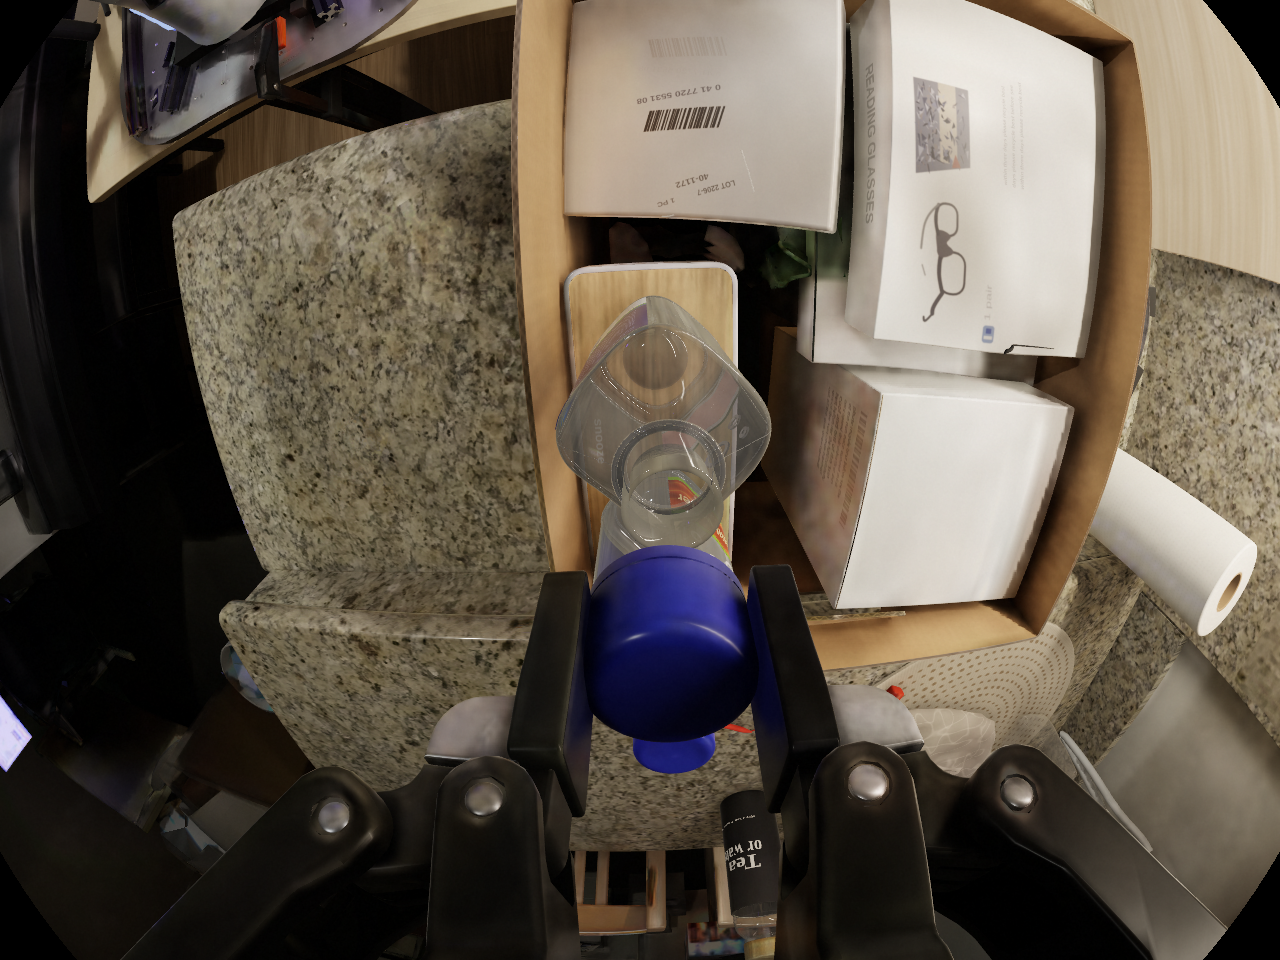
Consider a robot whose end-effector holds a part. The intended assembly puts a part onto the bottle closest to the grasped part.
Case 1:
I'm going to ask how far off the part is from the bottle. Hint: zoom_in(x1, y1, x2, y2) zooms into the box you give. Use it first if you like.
zoom_in(460, 350, 860, 750)
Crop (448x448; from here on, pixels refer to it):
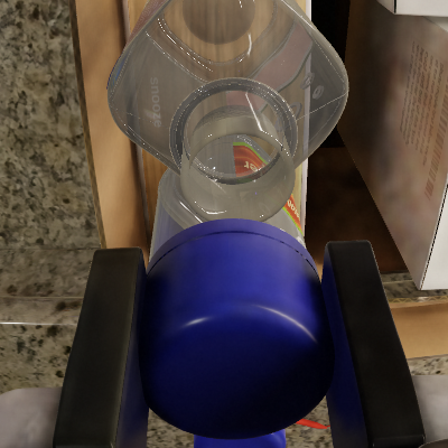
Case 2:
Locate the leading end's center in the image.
[231, 292]
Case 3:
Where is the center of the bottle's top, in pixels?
[238, 179]
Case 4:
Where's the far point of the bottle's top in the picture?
[241, 227]
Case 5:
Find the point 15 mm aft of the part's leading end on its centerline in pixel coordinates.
[233, 353]
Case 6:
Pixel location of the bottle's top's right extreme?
[295, 174]
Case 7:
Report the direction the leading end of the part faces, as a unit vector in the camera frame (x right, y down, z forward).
[0.02, -0.41, 0.91]
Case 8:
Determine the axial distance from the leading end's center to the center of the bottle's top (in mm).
33.2
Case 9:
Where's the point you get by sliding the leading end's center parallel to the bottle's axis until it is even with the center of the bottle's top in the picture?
[225, 195]
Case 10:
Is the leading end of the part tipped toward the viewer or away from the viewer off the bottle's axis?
away
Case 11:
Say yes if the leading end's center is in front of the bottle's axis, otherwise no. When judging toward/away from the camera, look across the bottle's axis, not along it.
no
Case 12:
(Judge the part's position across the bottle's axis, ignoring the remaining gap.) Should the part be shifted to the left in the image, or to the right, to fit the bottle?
It should be shifted to the right.
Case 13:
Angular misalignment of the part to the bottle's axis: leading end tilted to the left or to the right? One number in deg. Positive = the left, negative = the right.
-0.8
